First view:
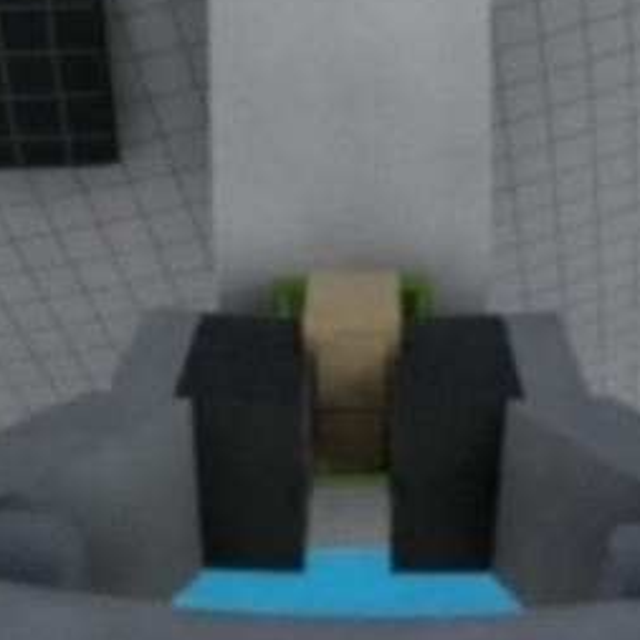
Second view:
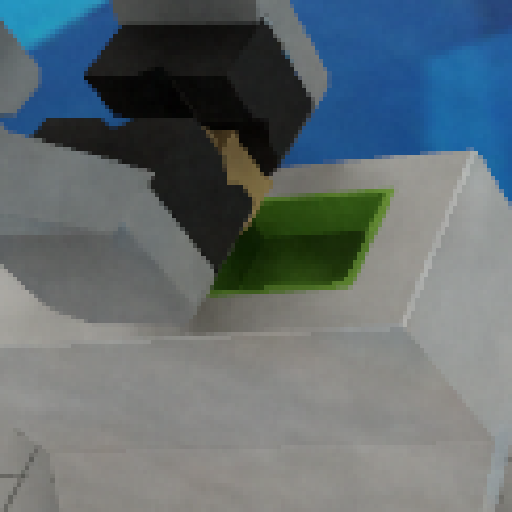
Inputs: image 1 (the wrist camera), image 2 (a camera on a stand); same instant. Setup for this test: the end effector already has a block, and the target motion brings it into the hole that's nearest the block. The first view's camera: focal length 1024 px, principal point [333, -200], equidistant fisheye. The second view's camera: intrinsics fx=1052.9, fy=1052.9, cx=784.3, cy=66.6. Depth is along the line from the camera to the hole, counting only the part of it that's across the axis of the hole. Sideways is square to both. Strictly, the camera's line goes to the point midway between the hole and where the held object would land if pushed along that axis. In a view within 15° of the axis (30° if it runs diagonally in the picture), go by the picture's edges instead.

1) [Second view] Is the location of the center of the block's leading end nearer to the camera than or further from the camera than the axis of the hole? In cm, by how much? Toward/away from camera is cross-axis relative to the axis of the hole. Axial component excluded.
Further, 0.61 cm

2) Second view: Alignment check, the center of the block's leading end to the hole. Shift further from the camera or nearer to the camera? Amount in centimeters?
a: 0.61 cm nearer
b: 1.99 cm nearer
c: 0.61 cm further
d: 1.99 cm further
a

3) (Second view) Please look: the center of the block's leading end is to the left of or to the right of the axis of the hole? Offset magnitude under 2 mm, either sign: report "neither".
Left
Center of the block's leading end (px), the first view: [353, 347]
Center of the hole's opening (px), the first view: [352, 387]
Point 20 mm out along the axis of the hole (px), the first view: [352, 485]
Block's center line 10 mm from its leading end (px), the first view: [350, 401]
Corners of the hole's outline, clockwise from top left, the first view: [280, 289], [422, 288], [420, 474], [285, 476]
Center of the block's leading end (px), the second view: [201, 207]
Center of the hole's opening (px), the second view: [288, 241]
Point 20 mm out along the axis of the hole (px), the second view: [195, 131]
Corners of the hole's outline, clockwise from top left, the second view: [238, 204], [386, 192], [343, 282], [185, 292]
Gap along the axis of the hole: 0.74 cm
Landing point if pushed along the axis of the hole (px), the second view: [235, 244]
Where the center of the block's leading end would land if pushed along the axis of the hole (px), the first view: [353, 318]
